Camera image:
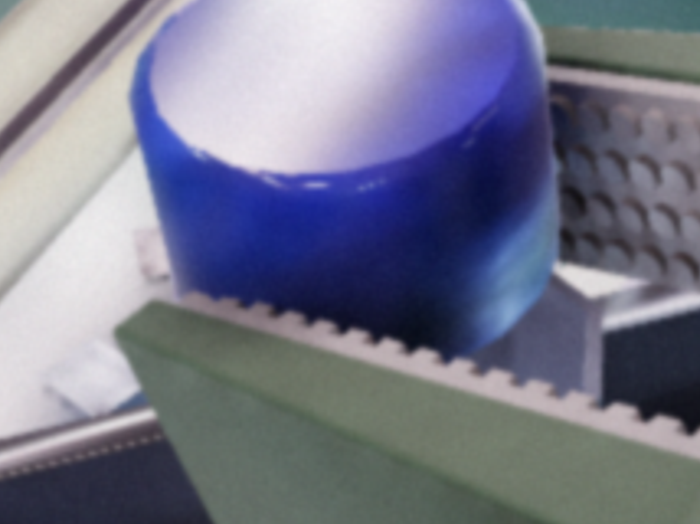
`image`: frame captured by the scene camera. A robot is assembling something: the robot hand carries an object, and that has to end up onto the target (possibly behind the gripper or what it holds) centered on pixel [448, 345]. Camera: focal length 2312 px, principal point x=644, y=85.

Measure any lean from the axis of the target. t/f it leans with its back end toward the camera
true
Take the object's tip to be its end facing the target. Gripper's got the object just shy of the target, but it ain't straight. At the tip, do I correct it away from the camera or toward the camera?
Toward
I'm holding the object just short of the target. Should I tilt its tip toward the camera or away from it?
Toward the camera.
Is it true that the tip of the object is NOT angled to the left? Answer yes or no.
yes
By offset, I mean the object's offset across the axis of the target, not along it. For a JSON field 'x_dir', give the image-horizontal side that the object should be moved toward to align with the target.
right
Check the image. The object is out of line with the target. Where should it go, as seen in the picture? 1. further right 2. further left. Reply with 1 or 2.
1
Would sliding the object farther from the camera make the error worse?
Yes
